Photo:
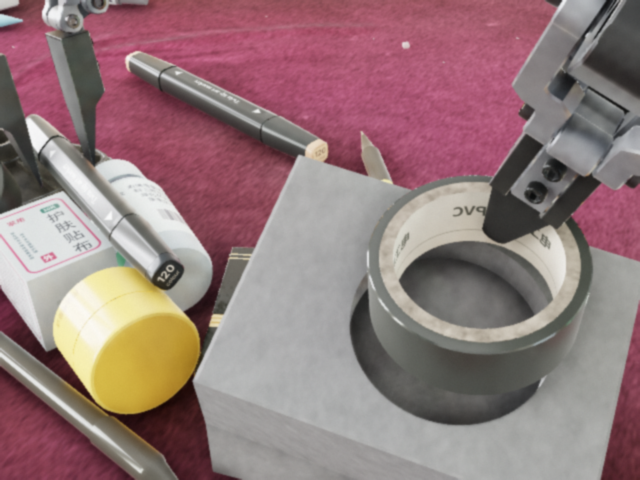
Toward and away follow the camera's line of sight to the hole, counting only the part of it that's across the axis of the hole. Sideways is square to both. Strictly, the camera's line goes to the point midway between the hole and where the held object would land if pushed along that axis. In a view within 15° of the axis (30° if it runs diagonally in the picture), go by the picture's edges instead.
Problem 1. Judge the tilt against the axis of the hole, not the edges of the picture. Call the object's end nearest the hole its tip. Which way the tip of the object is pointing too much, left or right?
It points too much to the right.

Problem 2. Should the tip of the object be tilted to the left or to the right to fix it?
The tip should be tilted to the left.

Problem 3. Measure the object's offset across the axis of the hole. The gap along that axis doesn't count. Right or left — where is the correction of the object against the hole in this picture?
Left

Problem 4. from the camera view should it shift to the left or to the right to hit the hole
to the left

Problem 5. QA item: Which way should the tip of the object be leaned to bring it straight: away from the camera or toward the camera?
The tip should be leaned 6° away from the camera.

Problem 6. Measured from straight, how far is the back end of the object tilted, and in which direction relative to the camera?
6°, away from the camera

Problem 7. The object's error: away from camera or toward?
Away from the camera.
